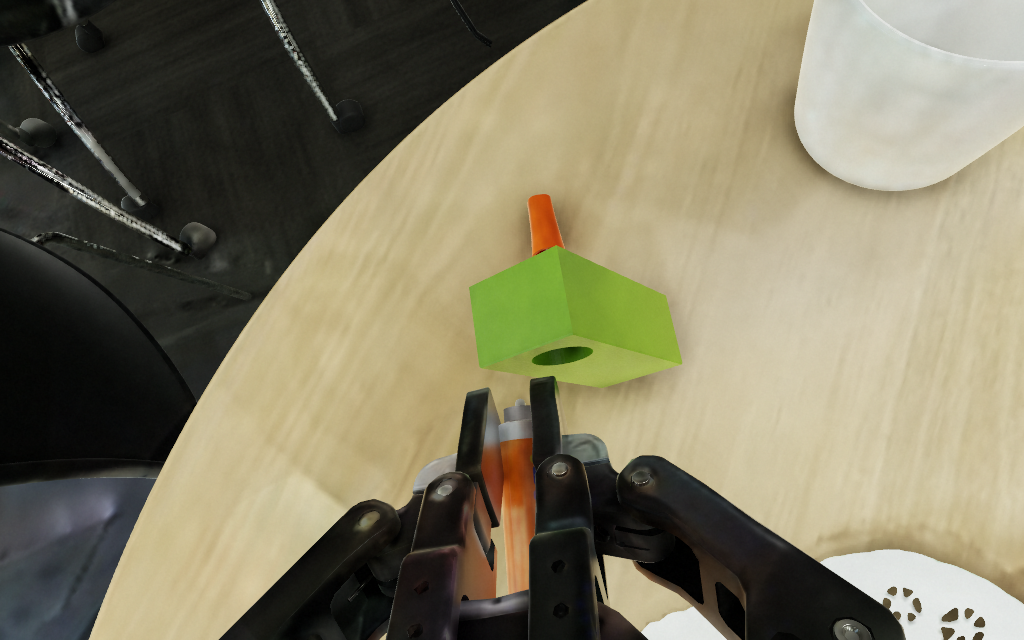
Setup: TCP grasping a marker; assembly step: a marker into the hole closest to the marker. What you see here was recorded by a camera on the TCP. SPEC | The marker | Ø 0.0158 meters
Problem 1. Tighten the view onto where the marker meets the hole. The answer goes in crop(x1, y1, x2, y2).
crop(390, 320, 660, 590)
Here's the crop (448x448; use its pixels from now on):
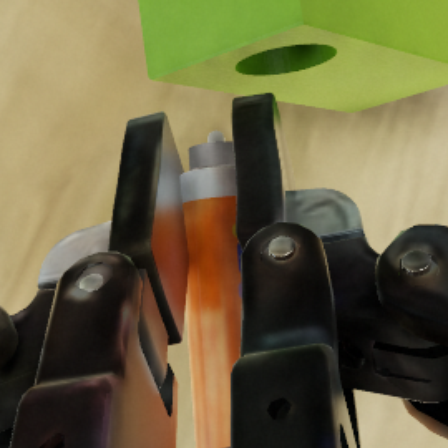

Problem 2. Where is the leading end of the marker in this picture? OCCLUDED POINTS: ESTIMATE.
x=215, y=130

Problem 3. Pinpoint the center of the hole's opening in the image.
x=285, y=60

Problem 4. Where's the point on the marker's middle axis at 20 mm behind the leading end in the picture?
x=224, y=238

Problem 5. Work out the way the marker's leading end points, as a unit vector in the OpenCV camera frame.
[-0.08, -0.94, 0.32]

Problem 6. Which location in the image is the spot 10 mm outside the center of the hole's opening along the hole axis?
x=295, y=111

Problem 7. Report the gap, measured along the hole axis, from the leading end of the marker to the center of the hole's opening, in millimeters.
11

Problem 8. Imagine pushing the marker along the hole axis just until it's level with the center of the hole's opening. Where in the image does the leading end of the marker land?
x=207, y=74

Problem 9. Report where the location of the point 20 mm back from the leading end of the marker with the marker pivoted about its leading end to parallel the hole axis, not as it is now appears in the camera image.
x=231, y=237

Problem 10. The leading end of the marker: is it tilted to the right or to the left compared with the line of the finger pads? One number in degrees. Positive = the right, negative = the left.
+4

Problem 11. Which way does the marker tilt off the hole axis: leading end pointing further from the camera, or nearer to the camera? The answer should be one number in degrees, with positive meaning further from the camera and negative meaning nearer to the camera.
0

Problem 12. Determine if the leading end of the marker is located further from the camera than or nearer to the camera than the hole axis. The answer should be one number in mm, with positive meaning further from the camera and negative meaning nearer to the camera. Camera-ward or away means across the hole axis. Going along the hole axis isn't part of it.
+1

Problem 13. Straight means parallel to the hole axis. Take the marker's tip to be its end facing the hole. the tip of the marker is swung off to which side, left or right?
right

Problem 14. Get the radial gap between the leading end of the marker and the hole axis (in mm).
15
